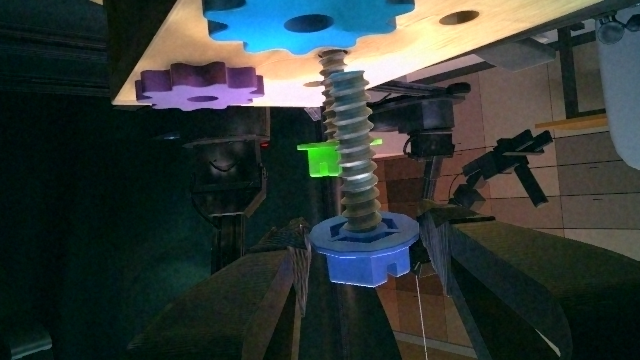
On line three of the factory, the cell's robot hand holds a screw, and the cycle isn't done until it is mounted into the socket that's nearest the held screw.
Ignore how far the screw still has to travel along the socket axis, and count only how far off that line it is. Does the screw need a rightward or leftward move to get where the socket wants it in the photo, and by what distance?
Leftward, 9 mm
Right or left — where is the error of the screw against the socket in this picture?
Right
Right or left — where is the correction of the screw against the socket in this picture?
Left
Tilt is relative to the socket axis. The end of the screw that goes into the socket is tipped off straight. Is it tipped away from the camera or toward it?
toward
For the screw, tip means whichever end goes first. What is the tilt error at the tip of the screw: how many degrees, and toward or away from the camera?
14° toward the camera
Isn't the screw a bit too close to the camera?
No
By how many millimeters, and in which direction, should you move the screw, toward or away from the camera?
9 mm toward the camera
